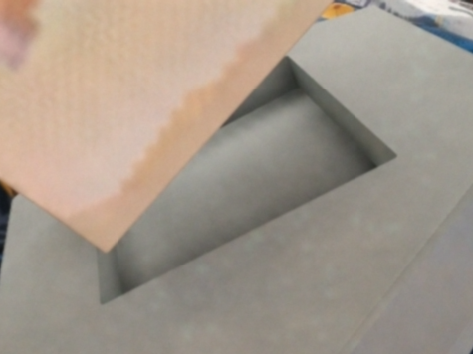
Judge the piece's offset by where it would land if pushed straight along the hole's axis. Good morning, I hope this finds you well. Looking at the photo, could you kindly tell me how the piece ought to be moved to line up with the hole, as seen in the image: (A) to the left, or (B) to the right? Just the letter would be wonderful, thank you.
A
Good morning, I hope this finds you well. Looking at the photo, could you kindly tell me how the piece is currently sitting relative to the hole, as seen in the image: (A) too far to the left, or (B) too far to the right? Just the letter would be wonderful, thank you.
B
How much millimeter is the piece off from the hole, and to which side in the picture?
1 mm to the right
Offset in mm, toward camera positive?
-1 mm
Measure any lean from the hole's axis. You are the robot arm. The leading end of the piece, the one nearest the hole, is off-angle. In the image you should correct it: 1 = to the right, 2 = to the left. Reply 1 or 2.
2
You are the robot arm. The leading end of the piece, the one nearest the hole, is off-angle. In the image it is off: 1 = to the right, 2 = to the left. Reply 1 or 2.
1
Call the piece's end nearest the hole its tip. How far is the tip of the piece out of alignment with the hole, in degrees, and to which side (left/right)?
18 degrees, right
